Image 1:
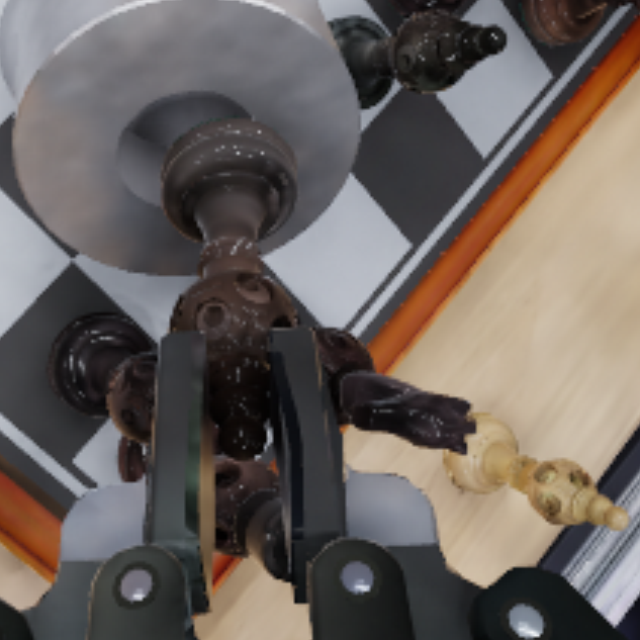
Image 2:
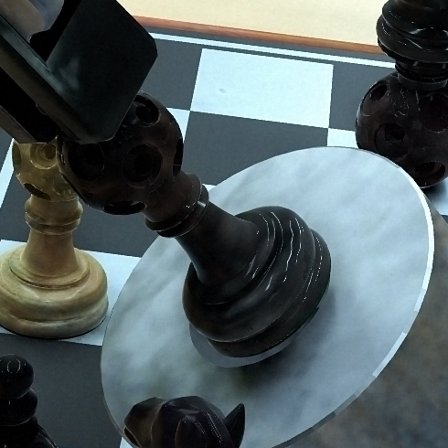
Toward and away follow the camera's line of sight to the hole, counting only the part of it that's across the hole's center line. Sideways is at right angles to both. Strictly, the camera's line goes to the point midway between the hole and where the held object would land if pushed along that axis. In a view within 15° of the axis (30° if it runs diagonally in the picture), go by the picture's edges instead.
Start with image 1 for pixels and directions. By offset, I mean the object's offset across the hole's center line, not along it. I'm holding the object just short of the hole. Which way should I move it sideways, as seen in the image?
Left.
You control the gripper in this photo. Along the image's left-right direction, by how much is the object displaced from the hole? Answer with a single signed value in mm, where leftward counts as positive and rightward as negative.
-7 mm
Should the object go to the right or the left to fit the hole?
It should go to the left.
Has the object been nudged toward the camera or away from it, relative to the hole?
Away from it
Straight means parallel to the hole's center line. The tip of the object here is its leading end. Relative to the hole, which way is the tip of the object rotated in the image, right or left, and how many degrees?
Right, 6 degrees
